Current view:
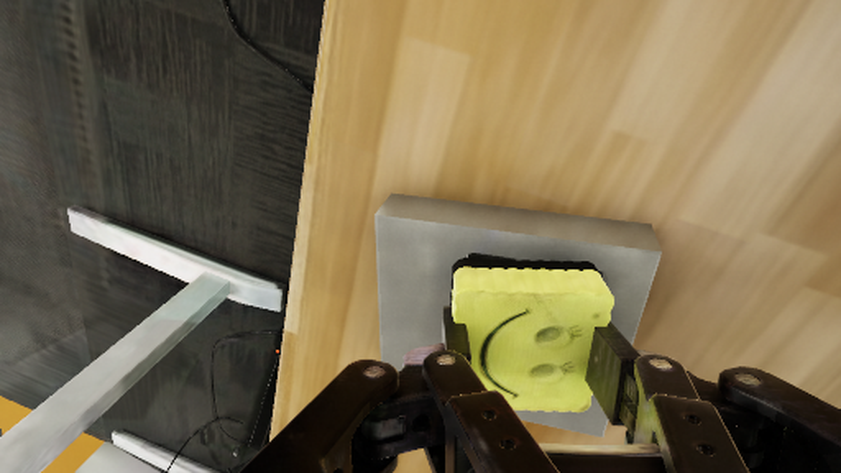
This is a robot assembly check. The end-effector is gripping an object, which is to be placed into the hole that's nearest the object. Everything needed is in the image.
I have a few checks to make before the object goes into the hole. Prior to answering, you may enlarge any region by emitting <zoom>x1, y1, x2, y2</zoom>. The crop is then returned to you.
<zoom>400, 130, 680, 410</zoom>
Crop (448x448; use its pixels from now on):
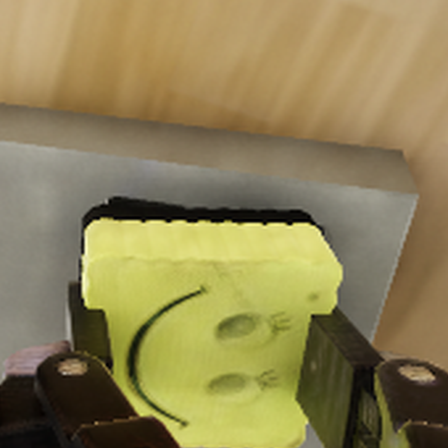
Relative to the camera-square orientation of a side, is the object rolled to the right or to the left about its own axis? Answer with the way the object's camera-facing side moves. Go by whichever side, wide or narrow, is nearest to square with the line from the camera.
right
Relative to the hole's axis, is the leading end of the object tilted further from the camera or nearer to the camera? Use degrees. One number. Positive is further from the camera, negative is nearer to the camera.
+3
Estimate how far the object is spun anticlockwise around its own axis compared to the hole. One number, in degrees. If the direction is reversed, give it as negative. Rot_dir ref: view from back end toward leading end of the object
0
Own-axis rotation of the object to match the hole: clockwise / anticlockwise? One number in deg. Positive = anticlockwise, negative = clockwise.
0
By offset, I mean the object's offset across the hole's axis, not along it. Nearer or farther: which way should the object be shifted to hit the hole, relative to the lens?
Farther
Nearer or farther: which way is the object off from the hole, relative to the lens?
Nearer
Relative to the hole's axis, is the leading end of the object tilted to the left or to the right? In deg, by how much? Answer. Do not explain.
left, 13 degrees
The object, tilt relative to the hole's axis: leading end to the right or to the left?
left
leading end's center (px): [186, 302]
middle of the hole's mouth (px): [200, 301]
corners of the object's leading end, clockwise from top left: [81, 202], [316, 208], [278, 390], [72, 384]
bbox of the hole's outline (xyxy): [88, 193, 337, 400]
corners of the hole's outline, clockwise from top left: [99, 193], [337, 227], [292, 400], [88, 361]
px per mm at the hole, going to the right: 4.1
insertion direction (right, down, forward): [0.25, -0.47, 0.84]
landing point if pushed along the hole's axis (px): [190, 269]
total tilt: 13 degrees
